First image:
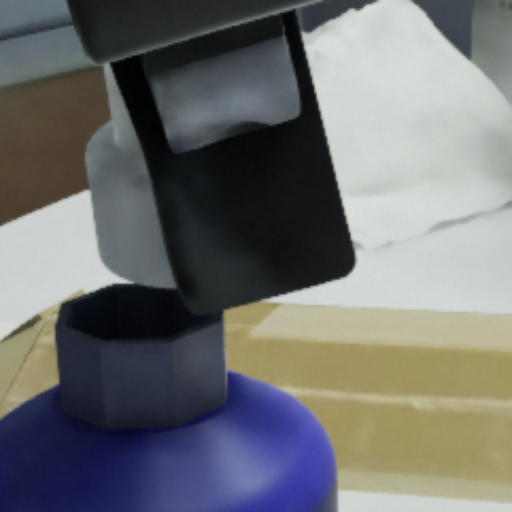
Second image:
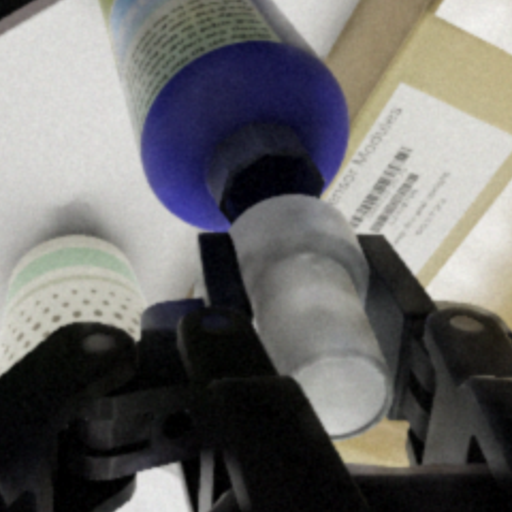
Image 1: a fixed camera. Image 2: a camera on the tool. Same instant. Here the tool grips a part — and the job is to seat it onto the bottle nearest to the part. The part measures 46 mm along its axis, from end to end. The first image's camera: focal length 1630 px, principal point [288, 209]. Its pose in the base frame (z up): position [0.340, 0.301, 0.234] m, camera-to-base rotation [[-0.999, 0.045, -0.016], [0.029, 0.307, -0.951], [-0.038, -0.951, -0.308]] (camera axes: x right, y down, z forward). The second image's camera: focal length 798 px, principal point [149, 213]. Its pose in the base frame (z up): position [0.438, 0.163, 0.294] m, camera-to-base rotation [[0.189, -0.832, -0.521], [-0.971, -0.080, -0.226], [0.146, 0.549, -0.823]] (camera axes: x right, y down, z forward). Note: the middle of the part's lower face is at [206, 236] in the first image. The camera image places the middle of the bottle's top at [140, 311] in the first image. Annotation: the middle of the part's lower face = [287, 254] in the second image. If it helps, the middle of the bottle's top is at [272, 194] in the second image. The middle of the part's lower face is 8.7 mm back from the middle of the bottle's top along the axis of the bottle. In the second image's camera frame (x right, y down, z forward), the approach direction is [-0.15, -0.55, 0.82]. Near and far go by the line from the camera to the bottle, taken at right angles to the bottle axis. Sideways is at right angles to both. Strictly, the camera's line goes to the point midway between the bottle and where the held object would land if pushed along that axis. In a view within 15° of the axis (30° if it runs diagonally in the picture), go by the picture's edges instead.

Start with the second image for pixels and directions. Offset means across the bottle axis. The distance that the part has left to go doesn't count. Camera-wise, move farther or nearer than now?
Nearer

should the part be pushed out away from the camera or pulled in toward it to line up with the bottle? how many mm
pulled in toward the camera, 9.5 mm

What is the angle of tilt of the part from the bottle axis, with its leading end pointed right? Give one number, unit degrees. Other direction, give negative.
+4

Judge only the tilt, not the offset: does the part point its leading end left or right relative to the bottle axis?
Right

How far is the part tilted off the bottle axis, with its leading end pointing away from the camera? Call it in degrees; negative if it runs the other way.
+9

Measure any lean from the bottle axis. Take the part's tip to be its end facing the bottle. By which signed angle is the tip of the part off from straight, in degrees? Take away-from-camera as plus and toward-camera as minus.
+9°
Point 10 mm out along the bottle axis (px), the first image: [135, 239]
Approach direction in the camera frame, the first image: [0.04, 0.95, 0.31]
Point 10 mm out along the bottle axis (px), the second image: [285, 220]
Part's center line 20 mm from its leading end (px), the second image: [306, 308]
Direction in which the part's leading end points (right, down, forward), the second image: [-0.02, -0.46, 0.89]
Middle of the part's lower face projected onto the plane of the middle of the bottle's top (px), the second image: [276, 231]
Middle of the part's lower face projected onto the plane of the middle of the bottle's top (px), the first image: [210, 298]

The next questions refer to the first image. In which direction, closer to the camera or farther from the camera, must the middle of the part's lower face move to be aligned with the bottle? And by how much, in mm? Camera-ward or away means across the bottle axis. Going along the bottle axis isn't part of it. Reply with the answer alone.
3.1 mm closer

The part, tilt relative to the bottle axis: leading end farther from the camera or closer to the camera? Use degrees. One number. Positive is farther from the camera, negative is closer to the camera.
+8

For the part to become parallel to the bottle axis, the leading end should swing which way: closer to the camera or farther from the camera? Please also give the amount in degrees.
8° closer
